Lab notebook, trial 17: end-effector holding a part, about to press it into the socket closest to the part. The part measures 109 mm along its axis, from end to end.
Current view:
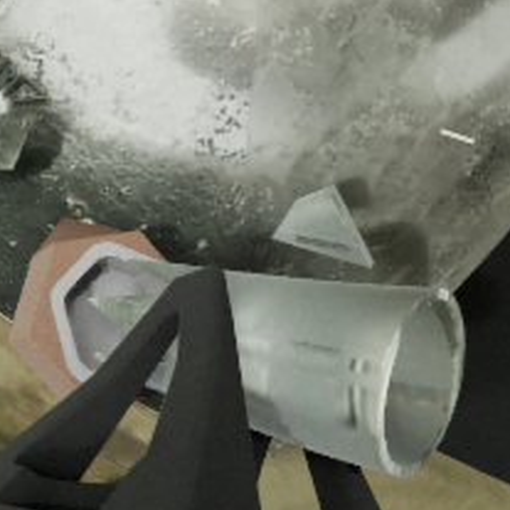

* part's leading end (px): (130, 314)
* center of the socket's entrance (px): (119, 317)
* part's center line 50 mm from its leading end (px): (229, 343)
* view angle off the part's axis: 32.5 degrees
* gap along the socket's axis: 8.1 mm
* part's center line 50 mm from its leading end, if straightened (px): (214, 290)
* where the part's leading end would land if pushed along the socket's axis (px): (120, 317)
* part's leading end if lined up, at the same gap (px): (129, 314)

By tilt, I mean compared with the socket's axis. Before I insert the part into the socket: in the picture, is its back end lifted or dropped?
Dropped

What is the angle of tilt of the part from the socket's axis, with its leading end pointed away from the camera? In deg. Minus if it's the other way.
-1.2
